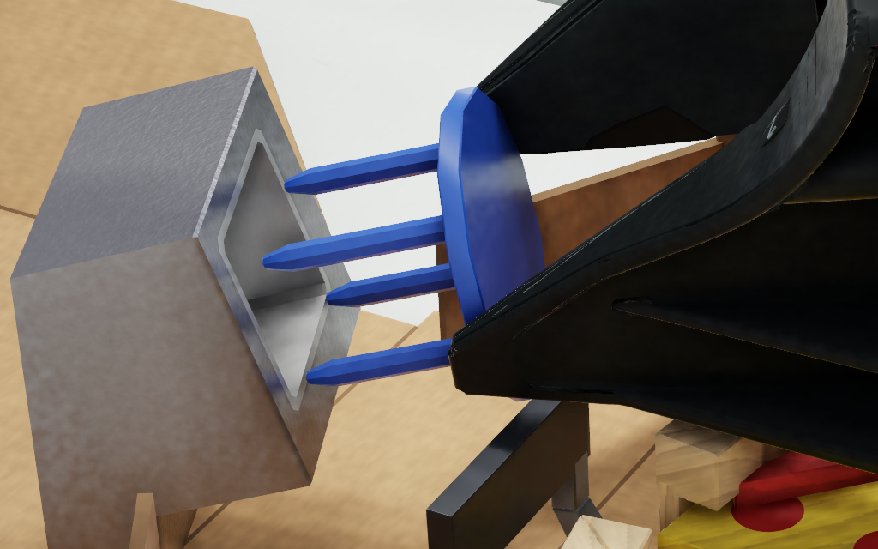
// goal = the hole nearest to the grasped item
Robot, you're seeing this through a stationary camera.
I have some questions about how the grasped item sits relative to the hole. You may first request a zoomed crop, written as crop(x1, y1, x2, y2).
crop(130, 60, 580, 510)
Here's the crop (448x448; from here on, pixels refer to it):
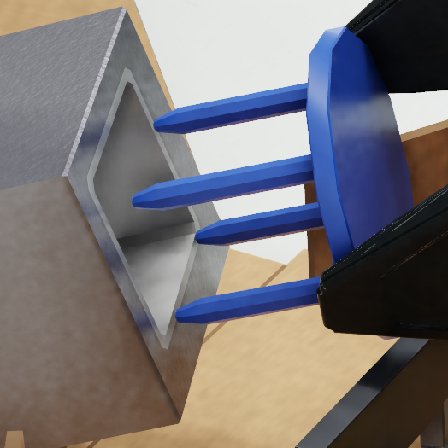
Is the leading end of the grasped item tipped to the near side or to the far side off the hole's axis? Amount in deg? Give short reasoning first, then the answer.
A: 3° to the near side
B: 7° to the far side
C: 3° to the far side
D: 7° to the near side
Leading end at (165, 220)
30 mm back along its center line: (331, 189)
If it were straight, that would be at (327, 185)
The difference has a component of 3.2 px to the far side
At about 1.77 px/mm, that's 3.2 / 1.77 = 1.8 mm
Its tail end leans asin(1.8 / 30) = 3° that way, so its leading end points to the near side
So: A
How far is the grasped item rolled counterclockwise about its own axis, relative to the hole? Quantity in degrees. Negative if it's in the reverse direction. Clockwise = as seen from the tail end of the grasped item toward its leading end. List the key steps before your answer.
Across its leading end, its midline runs from (141, 156) to (188, 282)
Matched to the hole, that would run from (141, 157) to (188, 282)
So it's rolled about 1° clockwise
So: -1
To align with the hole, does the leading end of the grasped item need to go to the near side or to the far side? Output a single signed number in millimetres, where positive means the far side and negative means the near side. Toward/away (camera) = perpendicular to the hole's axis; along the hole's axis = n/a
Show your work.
Leading end at (165, 220), hole at (146, 207)
Gap along the axis ≈ 1.5 mm
Pushed straight in, it lands at (157, 222)
Its miss has a component of 7.8 px to the far side
Scale that way ≈ 2.04 px/mm
Offset = 7.8 / 2.04 = 3.8 mm
So: -3.8
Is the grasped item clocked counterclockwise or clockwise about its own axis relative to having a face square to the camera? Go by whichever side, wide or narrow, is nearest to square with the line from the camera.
Counterclockwise
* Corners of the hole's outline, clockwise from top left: (128, 76), (197, 228), (164, 340), (91, 184)
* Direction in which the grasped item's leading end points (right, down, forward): [-0.95, 0.18, 0.25]
